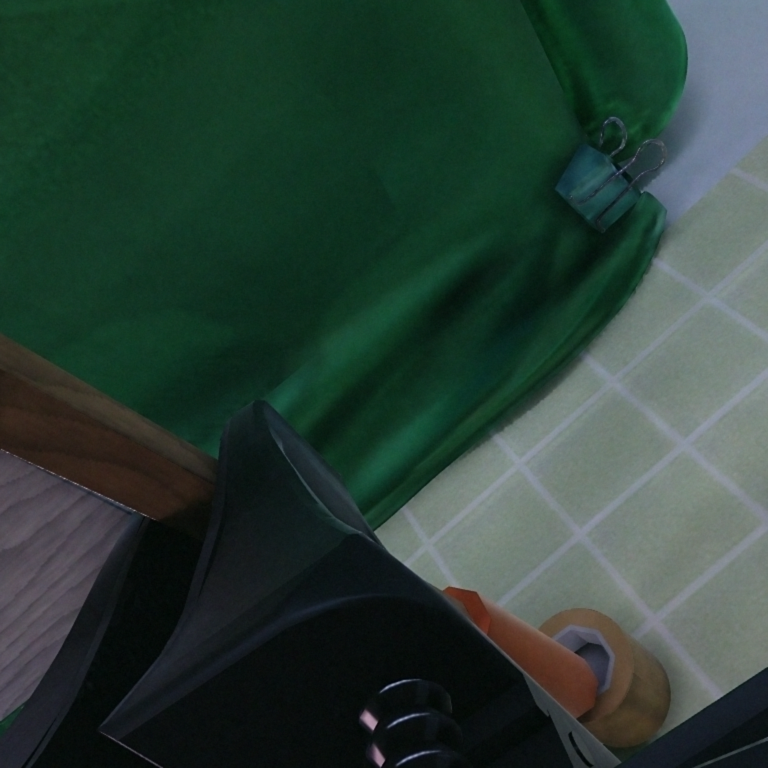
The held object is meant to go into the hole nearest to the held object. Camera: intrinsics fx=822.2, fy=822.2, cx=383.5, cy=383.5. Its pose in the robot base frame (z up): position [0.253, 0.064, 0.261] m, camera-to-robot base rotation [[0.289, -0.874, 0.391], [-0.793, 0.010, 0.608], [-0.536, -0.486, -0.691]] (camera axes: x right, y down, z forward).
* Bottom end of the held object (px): [567, 686]
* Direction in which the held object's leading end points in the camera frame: [0.49, 0.44, 0.75]
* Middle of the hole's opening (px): [576, 663]

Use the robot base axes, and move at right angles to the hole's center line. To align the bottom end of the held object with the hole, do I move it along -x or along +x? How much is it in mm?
7.1 mm +x

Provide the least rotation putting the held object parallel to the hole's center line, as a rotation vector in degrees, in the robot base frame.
[-4, 3, 0]
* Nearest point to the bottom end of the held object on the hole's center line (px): [571, 660]

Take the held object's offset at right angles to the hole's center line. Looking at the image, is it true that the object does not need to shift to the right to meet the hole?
No

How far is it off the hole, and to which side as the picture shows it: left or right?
1.9 mm to the left
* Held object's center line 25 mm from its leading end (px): [536, 670]

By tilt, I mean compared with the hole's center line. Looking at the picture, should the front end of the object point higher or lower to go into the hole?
lower

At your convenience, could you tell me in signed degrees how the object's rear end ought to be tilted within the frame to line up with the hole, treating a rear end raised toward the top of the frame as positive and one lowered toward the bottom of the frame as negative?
+4°
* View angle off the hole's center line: 25°
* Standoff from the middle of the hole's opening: 3.9 mm

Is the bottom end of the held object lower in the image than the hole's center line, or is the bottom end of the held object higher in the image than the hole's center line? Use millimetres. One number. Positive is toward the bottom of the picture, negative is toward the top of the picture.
6.8

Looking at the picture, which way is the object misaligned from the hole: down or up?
Down

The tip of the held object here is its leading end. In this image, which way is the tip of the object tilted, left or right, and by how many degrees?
Left, 3 degrees

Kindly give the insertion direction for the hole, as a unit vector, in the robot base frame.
[0.00, 0.00, -1.00]

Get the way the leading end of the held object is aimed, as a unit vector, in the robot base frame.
[0.05, 0.07, -1.00]
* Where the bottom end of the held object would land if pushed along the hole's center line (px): [573, 689]
